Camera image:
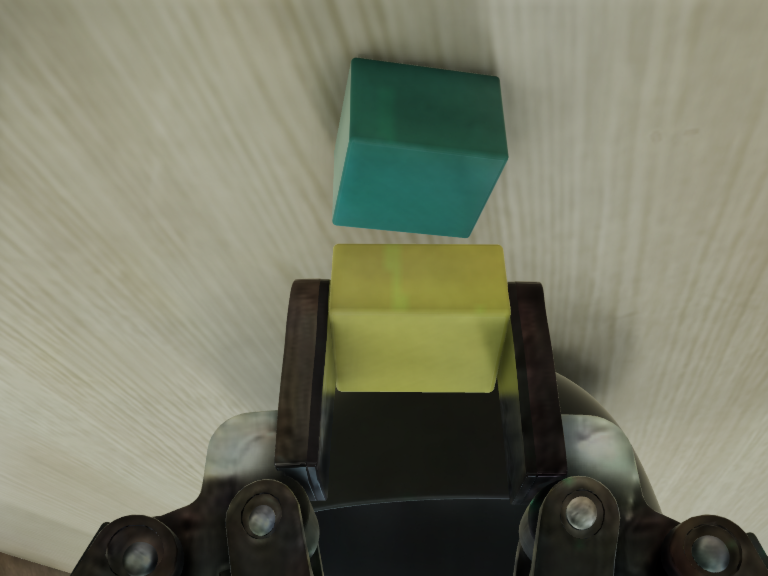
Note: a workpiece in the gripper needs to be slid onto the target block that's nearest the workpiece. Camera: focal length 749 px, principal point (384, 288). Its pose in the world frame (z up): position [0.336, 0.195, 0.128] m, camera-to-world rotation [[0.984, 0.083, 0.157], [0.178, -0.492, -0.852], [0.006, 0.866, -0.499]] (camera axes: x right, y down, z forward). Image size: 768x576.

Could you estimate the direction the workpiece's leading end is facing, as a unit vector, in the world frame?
[0.04, -0.14, -0.99]
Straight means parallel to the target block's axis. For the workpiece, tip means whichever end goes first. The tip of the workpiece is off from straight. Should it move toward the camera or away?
toward
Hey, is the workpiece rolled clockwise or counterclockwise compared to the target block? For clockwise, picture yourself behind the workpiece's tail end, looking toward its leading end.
Counterclockwise
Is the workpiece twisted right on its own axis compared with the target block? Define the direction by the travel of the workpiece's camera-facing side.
No
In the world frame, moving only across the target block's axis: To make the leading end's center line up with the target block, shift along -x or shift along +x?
+x
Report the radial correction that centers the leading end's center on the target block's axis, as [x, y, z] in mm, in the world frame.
[1.5, -3.8, 0.0]
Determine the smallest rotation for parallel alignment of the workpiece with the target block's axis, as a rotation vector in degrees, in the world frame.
[8, 2, 0]
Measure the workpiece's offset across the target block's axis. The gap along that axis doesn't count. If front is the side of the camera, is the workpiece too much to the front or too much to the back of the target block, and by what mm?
Too much to the front, 4.0 mm.
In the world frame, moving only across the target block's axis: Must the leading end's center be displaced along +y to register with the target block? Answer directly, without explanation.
No
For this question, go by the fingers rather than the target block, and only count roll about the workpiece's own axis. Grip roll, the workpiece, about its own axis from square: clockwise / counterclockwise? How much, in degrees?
Clockwise, 1°
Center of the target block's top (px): (415, 194)
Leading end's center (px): (415, 286)
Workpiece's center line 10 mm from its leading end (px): (416, 327)
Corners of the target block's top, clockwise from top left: (349, 139), (511, 158), (469, 240), (330, 227)
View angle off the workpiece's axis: 52°
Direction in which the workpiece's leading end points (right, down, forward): [0.01, -0.79, 0.62]
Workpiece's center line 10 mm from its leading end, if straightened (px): (417, 330)
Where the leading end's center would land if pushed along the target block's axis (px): (412, 184)
